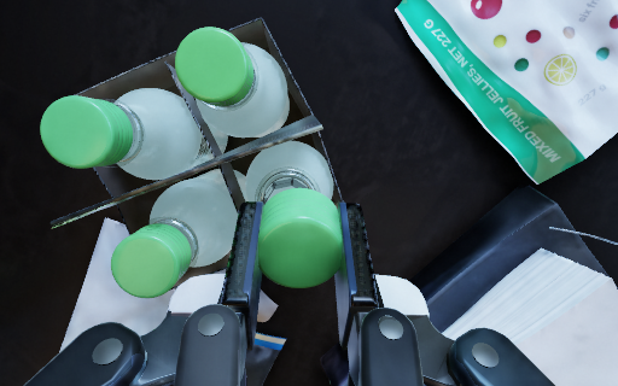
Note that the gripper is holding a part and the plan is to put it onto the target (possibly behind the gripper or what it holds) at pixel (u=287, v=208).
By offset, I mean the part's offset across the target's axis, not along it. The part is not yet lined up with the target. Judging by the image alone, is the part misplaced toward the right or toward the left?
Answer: Toward the right
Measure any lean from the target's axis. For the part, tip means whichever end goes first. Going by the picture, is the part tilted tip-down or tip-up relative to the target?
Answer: tip-up
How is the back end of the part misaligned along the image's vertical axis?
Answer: Tilted down
